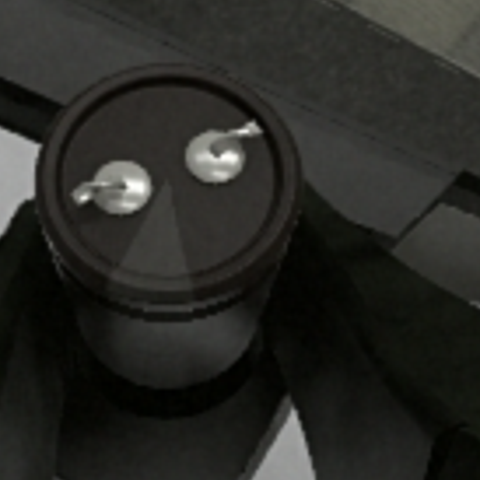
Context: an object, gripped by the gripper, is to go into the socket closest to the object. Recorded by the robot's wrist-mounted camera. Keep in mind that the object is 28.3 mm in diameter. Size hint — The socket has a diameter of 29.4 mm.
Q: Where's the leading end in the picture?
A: (168, 303)
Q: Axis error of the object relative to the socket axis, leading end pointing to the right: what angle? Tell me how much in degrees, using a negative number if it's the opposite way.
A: -1.1
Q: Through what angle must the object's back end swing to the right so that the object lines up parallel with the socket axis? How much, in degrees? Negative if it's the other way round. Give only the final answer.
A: -1.1
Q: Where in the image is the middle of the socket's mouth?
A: (168, 332)
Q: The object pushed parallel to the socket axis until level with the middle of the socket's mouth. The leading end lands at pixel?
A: (168, 309)
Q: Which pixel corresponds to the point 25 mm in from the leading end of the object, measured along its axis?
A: (168, 250)
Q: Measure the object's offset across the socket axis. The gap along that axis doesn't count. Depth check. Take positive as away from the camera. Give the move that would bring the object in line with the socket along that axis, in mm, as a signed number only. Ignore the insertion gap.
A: -4.0
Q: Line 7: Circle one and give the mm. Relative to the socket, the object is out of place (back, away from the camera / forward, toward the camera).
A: Back, away from the camera, 4.0 mm
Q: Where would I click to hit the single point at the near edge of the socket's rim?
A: (173, 419)
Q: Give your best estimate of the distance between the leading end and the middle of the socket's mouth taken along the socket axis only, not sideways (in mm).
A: 2.5 mm
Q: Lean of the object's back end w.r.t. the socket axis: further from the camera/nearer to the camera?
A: nearer
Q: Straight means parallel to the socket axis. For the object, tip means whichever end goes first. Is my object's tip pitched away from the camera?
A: Yes.
